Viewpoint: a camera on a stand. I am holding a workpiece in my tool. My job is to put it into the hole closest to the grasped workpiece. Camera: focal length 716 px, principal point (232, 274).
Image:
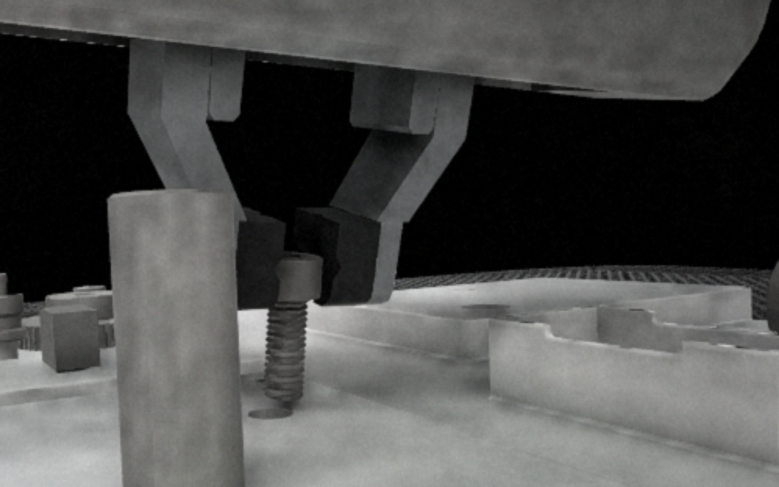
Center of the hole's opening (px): (270, 412)
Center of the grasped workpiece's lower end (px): (282, 394)
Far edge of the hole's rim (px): (270, 407)
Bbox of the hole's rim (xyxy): [247, 407, 292, 418]
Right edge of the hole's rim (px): (292, 412)
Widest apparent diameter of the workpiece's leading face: 40 px
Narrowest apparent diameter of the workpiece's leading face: 12 px
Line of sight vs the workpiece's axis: 72°
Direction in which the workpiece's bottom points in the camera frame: [-0.04, 0.99, 0.15]
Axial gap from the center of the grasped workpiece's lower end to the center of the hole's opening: 3 mm
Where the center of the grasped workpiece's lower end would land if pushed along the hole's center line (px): (283, 408)
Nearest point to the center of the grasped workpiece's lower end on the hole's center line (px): (269, 398)
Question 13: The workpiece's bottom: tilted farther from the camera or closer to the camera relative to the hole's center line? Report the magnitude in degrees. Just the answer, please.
Farther, 5°
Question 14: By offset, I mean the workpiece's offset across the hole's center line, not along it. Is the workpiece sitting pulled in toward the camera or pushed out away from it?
Pushed out away from the camera, 3 mm.
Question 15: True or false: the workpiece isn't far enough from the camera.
False
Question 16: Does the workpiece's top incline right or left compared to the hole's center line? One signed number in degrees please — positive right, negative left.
5
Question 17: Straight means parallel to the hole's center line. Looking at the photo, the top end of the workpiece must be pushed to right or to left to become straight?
left
